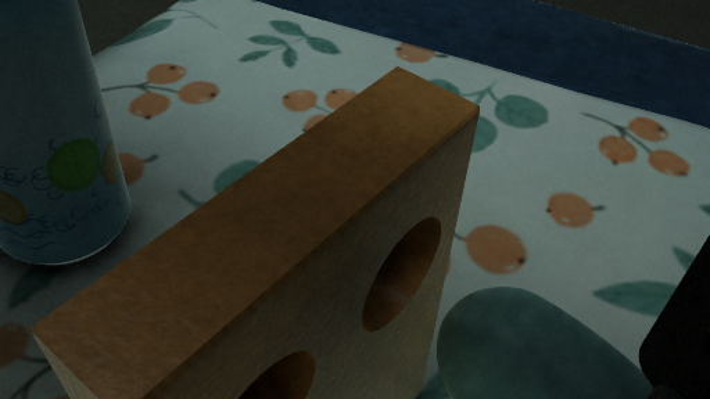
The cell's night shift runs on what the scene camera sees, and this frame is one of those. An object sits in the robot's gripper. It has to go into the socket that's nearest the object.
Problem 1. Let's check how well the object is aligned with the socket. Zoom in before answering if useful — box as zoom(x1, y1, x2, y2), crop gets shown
zoom(280, 79, 600, 399)
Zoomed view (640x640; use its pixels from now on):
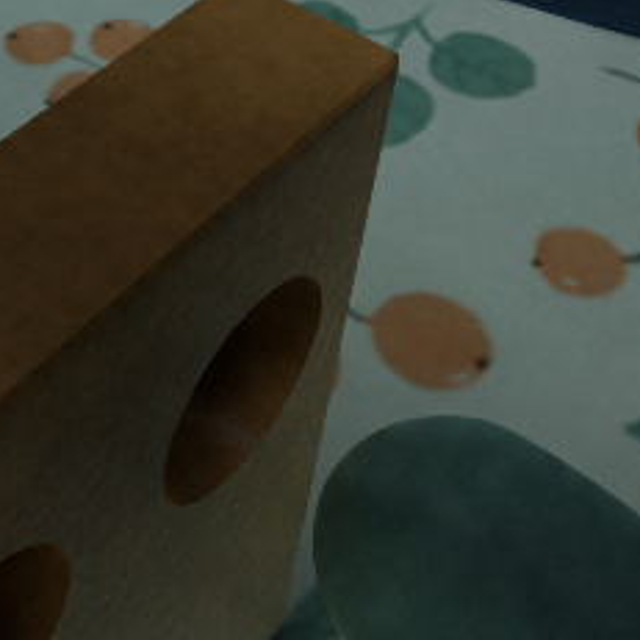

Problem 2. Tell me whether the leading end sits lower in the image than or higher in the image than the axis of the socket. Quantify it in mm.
1.7 mm lower

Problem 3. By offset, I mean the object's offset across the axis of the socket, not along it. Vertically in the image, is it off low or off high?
Low

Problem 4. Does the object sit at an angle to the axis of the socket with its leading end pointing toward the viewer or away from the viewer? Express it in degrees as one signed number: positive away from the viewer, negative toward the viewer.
6

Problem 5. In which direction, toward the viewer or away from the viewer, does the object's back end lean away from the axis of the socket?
Toward

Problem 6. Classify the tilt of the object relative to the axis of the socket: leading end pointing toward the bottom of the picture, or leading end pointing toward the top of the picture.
Up

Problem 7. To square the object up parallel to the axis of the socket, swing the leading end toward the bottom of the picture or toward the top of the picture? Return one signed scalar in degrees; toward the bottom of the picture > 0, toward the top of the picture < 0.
3

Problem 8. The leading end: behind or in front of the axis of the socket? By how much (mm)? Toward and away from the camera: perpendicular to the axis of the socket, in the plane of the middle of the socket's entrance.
1.2 mm behind
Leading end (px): [340, 471]
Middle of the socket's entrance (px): [246, 392]
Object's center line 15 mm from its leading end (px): [443, 548]
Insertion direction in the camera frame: [-0.77, -0.47, 0.43]
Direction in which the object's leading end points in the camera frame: [-0.70, -0.49, 0.53]
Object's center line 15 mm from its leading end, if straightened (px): [449, 543]
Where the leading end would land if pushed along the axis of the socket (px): [241, 406]
